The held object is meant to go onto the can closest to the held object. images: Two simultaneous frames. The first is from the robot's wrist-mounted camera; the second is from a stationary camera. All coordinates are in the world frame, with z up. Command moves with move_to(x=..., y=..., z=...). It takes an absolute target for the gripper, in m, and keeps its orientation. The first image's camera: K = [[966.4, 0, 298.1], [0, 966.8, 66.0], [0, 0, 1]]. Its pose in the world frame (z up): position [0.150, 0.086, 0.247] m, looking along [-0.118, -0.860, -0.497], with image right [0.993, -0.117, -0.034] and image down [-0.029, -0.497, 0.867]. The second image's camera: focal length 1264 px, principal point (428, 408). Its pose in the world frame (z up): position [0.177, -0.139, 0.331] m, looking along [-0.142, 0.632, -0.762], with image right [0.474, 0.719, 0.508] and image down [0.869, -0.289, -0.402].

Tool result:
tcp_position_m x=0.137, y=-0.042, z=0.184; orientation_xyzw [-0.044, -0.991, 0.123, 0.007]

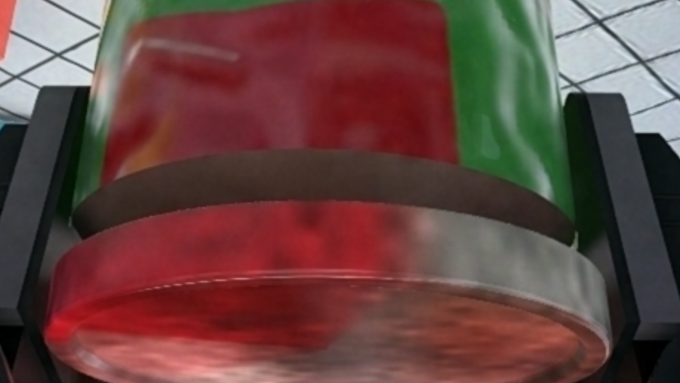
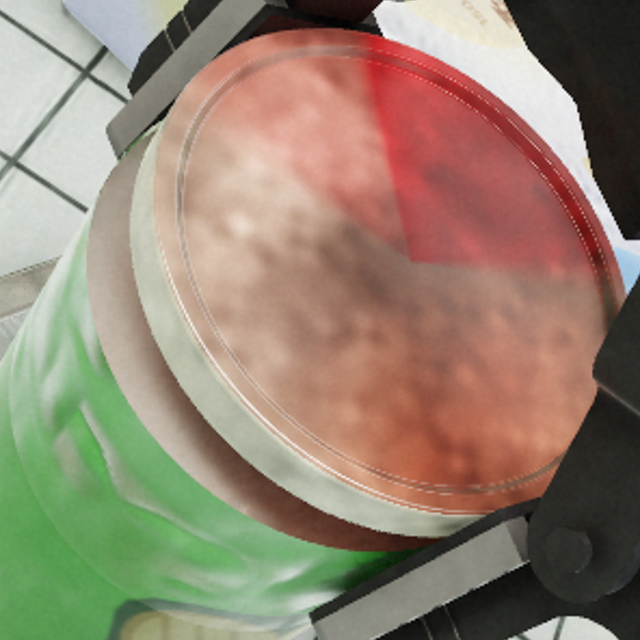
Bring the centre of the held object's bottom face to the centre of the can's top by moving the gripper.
move_to(x=0.136, y=-0.045, z=0.175)
